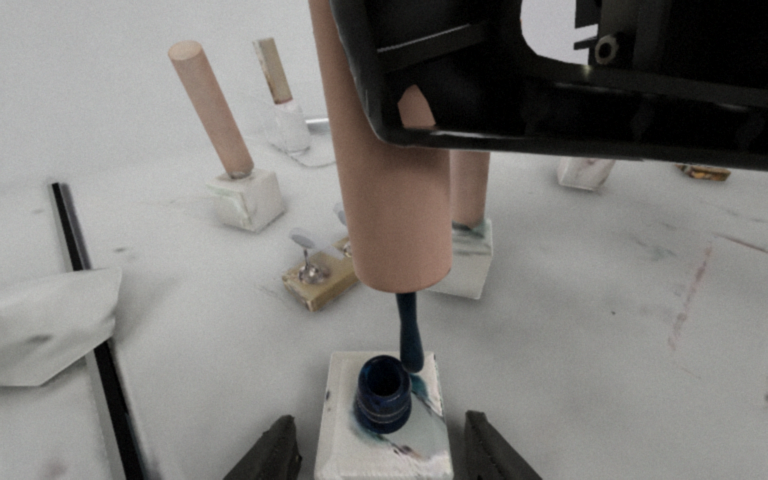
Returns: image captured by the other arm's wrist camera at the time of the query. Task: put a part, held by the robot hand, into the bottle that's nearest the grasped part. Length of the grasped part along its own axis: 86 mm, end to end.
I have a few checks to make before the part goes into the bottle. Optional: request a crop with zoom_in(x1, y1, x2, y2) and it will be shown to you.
zoom_in(310, 250, 530, 470)
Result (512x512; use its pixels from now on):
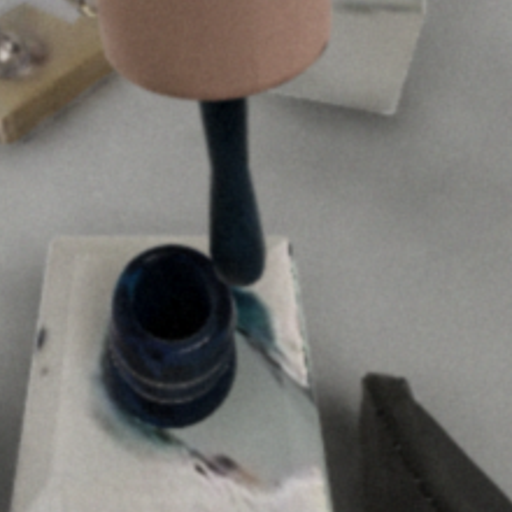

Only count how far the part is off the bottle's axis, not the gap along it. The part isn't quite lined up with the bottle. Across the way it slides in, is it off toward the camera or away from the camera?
toward

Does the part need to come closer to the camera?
No.

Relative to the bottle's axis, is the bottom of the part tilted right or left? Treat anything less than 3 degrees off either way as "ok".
right

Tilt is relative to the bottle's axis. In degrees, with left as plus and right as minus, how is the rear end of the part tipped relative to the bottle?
+8°

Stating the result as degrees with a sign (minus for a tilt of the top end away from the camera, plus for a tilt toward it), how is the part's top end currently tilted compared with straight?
-9°

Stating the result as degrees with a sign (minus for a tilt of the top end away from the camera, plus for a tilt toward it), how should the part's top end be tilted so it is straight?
+9°
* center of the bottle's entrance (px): (171, 295)
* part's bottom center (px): (240, 273)
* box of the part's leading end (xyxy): [215, 252, 265, 295]
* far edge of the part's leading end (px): (241, 251)
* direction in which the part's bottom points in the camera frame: [0.11, 0.87, 0.47]
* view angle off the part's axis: 38 degrees
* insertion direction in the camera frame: [0.00, 0.78, 0.62]
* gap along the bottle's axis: 6.5 mm
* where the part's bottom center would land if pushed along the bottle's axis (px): (235, 309)
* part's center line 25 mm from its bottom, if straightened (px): (266, 71)
